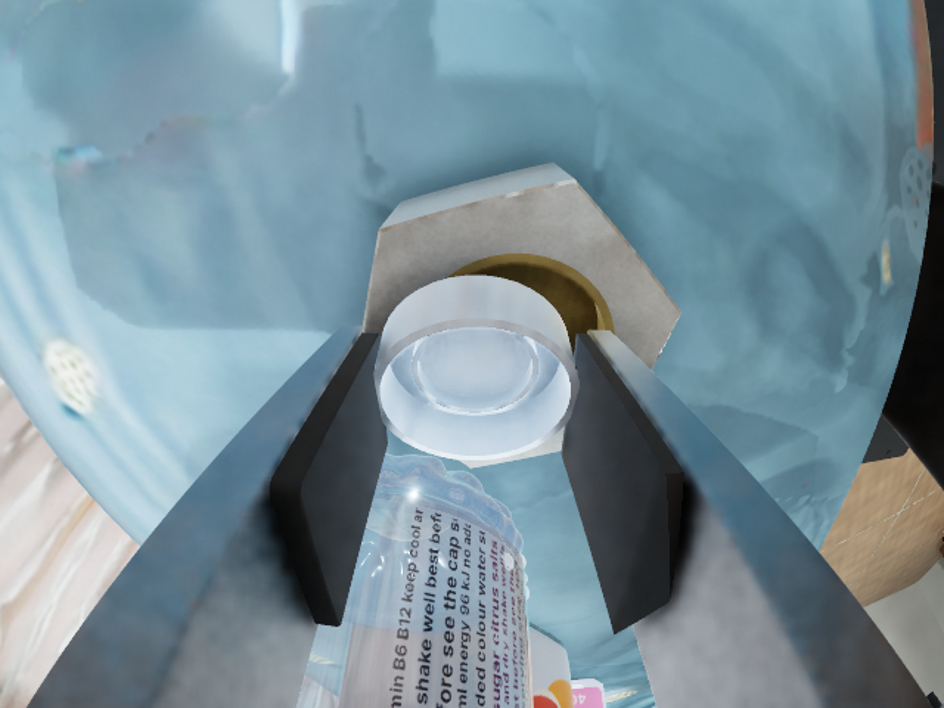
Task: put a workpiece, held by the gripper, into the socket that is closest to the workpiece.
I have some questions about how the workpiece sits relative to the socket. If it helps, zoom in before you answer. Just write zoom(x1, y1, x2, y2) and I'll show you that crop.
zoom(290, 70, 750, 530)
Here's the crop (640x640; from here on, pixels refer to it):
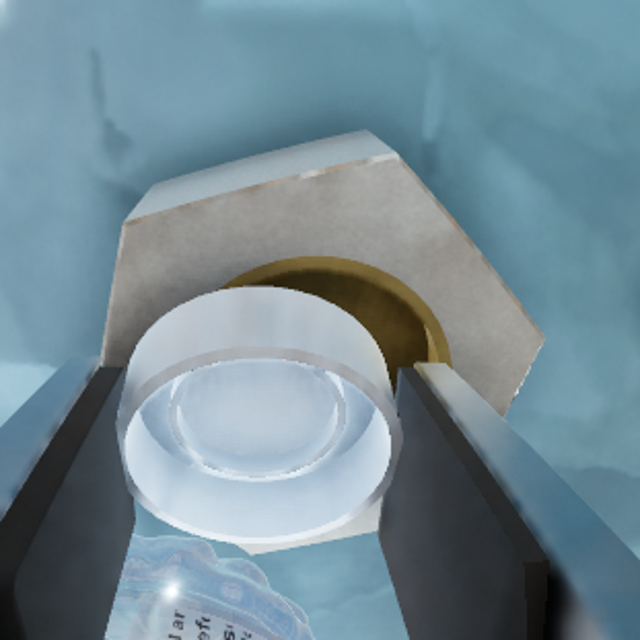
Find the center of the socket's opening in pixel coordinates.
x=313, y=391
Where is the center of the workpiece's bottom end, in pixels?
x=257, y=393
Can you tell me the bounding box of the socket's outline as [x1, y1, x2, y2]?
[182, 269, 439, 490]
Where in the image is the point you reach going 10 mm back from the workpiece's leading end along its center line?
x=257, y=449
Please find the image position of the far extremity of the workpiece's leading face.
x=265, y=477
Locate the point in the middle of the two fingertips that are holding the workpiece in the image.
x=257, y=450
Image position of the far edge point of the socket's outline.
x=315, y=490
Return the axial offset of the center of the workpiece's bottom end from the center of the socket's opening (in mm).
5.2
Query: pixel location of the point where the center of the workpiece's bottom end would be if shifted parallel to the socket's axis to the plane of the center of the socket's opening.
x=257, y=373
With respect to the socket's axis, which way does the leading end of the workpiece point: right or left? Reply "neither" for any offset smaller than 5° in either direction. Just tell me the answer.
neither
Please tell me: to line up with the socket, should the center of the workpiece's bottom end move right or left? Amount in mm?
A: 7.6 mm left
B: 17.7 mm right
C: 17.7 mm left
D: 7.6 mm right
D
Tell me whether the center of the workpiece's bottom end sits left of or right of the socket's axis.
left
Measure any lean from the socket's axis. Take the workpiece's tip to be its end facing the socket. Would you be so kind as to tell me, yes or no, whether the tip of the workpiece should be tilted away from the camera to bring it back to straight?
Yes
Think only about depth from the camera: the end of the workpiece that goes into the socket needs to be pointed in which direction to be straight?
Away from the camera
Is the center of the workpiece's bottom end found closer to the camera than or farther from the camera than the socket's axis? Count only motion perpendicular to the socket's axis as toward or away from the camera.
closer
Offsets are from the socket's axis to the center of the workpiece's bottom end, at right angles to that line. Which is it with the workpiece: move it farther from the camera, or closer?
Move it farther from the camera, 3.5 mm.
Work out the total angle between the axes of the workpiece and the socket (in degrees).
11
